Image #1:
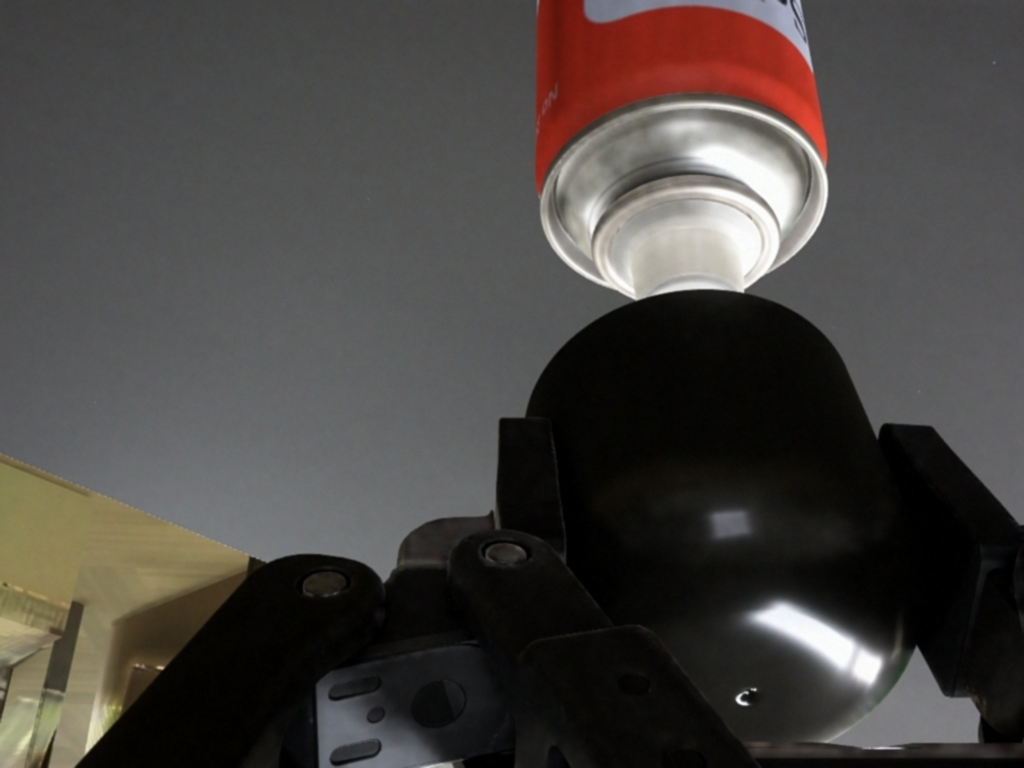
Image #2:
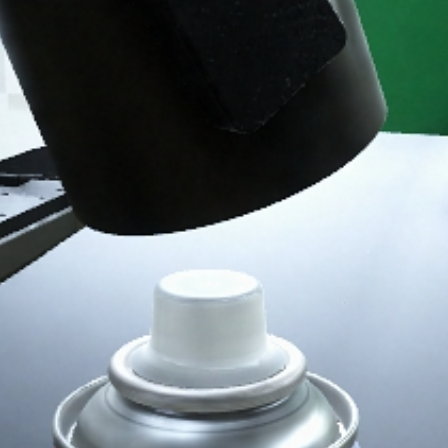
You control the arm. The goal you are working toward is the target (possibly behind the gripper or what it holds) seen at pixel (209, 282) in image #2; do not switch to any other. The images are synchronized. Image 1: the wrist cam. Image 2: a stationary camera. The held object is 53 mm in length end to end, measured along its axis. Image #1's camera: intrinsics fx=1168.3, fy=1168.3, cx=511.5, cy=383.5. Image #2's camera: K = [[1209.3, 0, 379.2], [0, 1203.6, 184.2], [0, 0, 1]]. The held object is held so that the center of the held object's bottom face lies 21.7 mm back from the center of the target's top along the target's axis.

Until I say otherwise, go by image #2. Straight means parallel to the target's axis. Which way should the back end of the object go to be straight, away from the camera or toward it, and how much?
Away from the camera, 11 degrees.

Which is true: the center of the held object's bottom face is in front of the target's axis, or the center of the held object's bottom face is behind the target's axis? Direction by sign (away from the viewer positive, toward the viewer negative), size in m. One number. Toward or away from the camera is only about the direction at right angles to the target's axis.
0.0003

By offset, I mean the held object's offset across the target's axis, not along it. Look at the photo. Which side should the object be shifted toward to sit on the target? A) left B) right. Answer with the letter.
A

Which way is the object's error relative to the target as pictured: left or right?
Right

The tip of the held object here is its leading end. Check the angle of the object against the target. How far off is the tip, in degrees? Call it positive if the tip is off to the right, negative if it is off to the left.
+19°

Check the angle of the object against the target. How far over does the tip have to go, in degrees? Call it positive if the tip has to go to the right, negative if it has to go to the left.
-19°

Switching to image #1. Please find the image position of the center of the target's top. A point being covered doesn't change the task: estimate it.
(690, 311)

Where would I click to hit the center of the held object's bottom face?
(688, 431)

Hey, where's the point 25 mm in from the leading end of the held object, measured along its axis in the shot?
(713, 538)

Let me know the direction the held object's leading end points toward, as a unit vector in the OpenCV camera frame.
[-0.01, -0.57, 0.82]

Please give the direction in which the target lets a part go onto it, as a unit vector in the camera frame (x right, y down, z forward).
[0.02, -0.83, 0.56]

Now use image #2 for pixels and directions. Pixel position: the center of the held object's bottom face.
(230, 152)

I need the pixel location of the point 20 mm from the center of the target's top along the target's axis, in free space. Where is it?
(209, 162)

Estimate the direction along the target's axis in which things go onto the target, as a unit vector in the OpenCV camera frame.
[-0.03, 0.98, 0.21]

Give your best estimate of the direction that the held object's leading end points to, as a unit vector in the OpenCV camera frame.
[0.27, 0.87, 0.41]

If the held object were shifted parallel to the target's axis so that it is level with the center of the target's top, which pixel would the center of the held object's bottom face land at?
(229, 282)

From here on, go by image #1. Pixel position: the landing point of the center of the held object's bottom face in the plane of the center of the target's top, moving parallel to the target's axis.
(679, 321)
